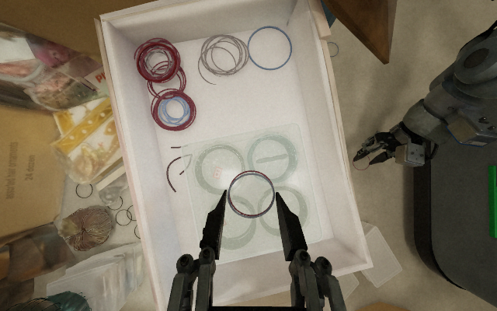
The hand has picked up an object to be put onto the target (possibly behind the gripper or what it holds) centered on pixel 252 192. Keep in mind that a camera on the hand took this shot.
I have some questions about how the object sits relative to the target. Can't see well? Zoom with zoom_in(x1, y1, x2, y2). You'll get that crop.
zoom_in(120, 10, 360, 250)
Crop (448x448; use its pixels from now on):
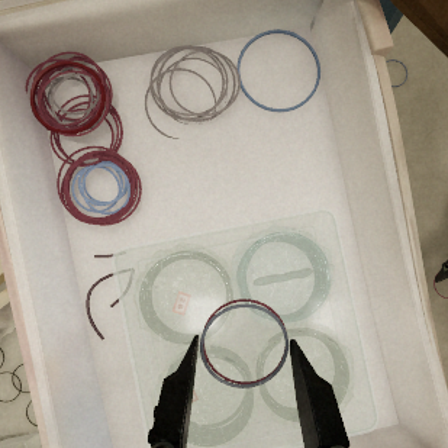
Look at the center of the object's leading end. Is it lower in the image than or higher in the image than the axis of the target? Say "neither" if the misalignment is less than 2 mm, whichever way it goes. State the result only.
neither
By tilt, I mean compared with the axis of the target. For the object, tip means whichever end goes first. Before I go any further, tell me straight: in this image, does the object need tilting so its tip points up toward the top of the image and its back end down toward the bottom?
No
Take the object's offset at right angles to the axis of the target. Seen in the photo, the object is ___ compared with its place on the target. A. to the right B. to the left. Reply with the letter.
B
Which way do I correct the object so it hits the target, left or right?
right
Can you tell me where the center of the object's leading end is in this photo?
(244,346)
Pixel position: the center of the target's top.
(245,340)
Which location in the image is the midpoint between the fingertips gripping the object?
(244,338)
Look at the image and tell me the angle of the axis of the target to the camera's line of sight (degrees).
12°
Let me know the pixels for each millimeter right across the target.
1.6
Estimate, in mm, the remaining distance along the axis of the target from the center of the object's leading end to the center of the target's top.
Can't tell exactly when looking along the axis: roughly 2 to 22 mm. A look from the side would help.
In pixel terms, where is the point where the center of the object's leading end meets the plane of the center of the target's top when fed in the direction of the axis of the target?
(243,339)
